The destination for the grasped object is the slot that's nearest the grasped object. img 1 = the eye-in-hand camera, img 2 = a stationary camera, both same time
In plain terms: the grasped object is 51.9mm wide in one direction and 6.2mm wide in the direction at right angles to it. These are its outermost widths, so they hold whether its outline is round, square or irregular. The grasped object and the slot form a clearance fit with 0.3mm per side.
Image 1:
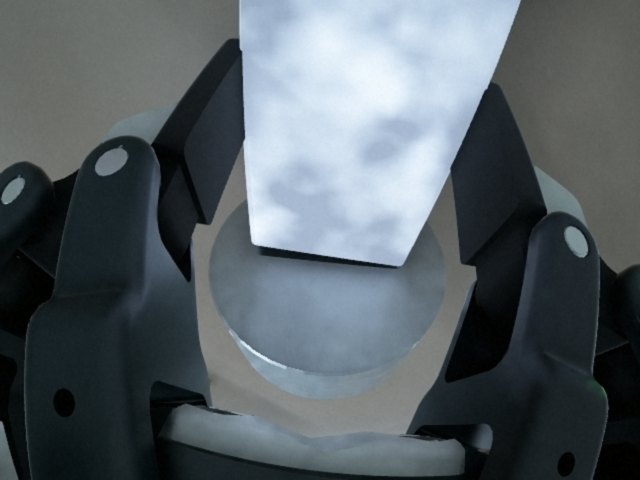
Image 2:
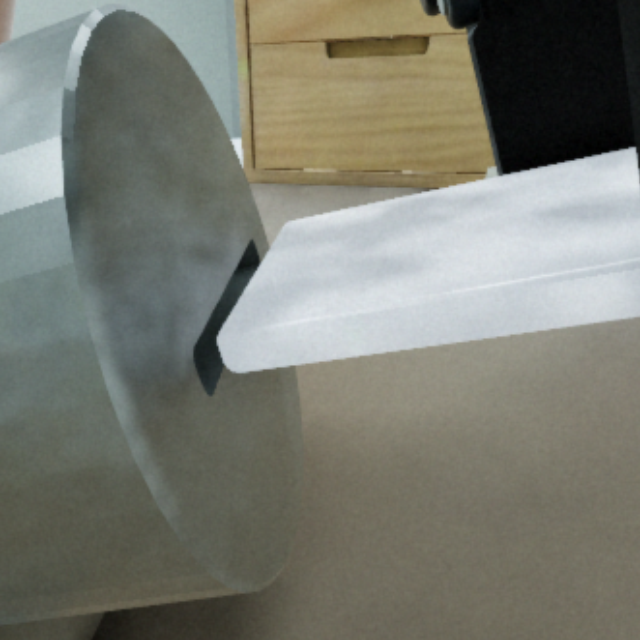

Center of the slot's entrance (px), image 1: x=328, y=254
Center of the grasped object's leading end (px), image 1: x=328, y=251
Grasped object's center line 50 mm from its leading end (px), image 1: x=354, y=123
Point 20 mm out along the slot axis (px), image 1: x=330, y=217
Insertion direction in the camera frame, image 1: [-0.01, 0.60, 0.80]
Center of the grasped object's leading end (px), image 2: x=261, y=278
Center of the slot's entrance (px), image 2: x=237, y=296
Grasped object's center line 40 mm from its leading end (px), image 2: x=522, y=229
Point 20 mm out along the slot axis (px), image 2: x=354, y=267
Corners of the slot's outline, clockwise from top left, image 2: x=252, y=236, x=261, y=265, x=209, y=403, x=190, y=354
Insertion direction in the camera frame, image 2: [-0.96, 0.22, 0.17]
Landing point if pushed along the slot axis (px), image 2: x=233, y=285
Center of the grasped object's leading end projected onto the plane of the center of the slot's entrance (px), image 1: x=327, y=258
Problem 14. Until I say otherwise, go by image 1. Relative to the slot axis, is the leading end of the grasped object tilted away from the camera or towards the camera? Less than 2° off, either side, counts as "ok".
ok
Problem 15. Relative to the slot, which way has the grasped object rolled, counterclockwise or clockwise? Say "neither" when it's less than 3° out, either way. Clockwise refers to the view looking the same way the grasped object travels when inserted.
neither
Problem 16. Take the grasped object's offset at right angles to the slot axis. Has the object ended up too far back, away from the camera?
No
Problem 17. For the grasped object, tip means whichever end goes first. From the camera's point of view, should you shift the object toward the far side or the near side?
The far side
